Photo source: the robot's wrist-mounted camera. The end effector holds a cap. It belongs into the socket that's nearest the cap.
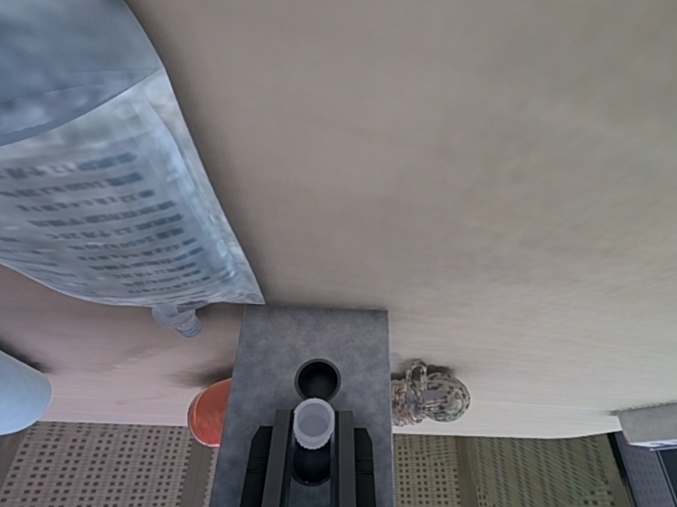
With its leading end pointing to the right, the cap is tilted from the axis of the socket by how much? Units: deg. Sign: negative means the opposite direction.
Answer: -3.3
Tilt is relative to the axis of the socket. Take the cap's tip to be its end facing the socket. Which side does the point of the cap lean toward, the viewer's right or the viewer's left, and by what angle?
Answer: The viewer's left, 3.3°
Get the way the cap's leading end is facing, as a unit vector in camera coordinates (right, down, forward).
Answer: [-0.14, 0.53, 0.84]
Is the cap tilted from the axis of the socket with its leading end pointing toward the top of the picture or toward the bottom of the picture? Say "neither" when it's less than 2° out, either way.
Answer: Down
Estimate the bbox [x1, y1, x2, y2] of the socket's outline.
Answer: [290, 435, 335, 482]
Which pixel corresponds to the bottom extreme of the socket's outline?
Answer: [311, 482]
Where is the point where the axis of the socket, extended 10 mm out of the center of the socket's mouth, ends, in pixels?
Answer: [311, 456]
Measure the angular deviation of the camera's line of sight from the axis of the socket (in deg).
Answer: 4.7°
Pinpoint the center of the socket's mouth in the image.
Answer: [312, 458]
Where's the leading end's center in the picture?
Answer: [313, 430]
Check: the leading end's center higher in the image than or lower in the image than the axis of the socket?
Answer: Higher
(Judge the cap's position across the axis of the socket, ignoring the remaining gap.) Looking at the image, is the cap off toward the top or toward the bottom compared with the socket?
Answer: It's off toward the top of the image.
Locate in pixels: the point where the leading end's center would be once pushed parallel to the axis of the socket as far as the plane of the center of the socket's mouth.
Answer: [314, 434]
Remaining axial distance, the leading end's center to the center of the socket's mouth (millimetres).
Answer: Hard to tell when looking along the axis: roughly 0 to 13 mm. A side view would help.
